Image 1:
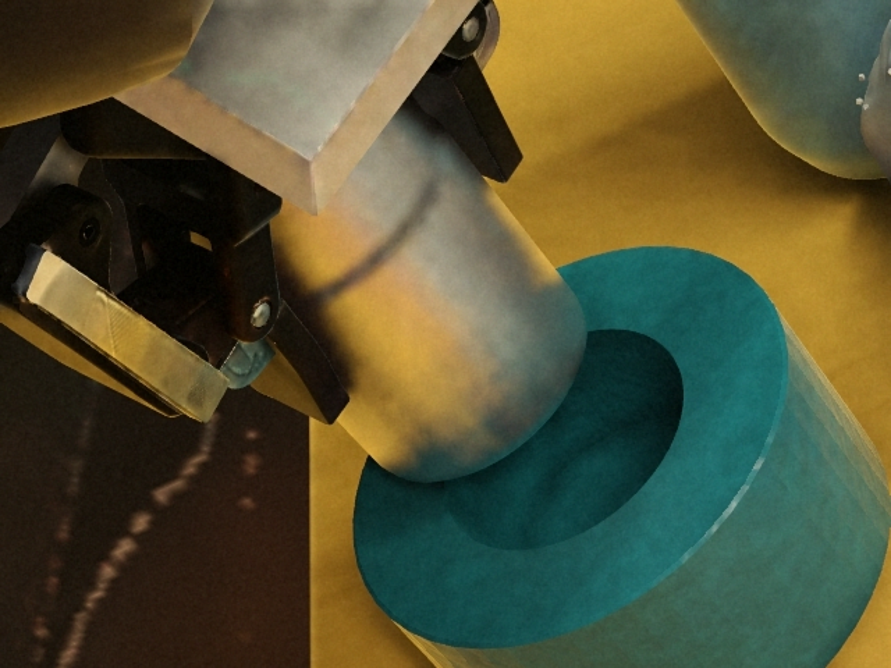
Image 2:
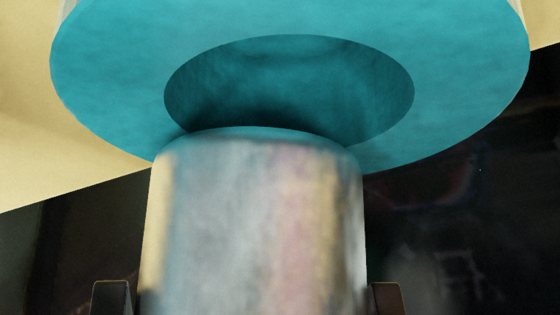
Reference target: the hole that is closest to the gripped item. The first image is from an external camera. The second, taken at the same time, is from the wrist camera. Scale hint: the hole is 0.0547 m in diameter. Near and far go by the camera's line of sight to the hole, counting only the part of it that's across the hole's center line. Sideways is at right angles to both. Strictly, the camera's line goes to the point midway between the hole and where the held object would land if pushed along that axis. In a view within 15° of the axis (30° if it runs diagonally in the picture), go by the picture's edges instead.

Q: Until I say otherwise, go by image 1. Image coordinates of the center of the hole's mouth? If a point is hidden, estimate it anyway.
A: (561, 437)

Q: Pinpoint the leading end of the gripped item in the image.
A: (488, 392)

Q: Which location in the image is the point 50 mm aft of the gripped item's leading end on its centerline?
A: (348, 231)

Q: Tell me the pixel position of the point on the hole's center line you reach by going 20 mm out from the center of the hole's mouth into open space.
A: (511, 376)

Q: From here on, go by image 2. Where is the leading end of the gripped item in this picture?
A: (258, 156)

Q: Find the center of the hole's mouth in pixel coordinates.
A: (288, 107)

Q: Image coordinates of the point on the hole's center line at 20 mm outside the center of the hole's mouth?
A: (290, 192)

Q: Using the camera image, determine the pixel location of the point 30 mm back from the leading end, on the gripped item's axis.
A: (253, 273)

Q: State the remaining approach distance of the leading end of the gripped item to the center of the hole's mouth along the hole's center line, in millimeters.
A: 2.2 mm

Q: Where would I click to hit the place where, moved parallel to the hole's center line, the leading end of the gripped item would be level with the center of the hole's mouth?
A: (258, 148)

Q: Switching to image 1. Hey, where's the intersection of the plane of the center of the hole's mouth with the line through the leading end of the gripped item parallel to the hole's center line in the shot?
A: (493, 398)

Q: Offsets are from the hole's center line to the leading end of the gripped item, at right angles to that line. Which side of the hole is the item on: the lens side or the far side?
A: the far side

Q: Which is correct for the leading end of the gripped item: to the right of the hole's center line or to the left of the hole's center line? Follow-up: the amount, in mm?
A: left, 5.6 mm

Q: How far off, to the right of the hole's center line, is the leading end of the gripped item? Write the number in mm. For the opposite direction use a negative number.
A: -5.6

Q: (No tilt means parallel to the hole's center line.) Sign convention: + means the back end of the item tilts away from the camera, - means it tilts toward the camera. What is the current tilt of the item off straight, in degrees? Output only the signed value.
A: +5

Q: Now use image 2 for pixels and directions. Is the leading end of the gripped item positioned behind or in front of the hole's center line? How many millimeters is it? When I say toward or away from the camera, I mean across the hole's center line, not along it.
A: behind, 22.9 mm
